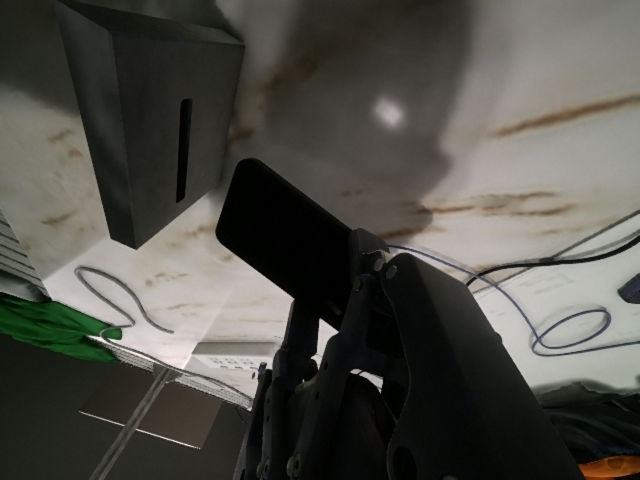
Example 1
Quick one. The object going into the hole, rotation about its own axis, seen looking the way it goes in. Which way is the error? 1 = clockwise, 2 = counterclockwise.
1
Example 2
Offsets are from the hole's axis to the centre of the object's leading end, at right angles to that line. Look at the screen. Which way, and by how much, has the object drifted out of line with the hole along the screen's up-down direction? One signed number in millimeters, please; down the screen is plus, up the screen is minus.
+10.0 mm
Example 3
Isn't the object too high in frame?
No
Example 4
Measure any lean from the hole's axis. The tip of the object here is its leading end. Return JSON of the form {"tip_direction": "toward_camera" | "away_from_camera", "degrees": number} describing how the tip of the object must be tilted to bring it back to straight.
{"tip_direction": "toward_camera", "degrees": 9.0}
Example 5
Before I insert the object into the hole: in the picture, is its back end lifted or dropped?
Dropped
